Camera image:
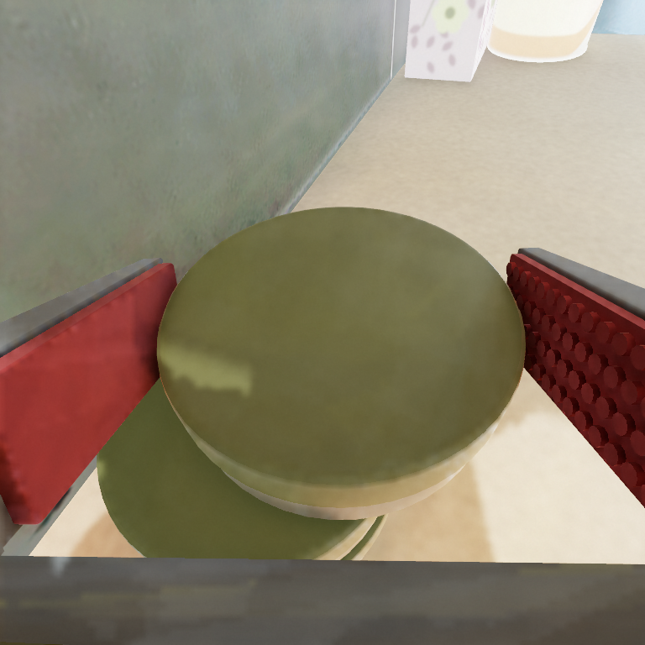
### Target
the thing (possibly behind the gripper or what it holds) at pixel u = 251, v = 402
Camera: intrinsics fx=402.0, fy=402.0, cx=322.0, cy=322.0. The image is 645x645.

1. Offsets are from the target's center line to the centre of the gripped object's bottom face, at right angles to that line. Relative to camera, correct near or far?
Near

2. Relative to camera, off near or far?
Far

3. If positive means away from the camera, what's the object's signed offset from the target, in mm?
+3.1 mm

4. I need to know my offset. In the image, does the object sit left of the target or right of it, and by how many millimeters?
Right of it, 24.1 mm

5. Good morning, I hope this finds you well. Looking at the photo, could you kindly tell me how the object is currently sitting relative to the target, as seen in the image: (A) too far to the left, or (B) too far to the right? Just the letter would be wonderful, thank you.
B

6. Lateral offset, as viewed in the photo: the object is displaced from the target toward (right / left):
Right
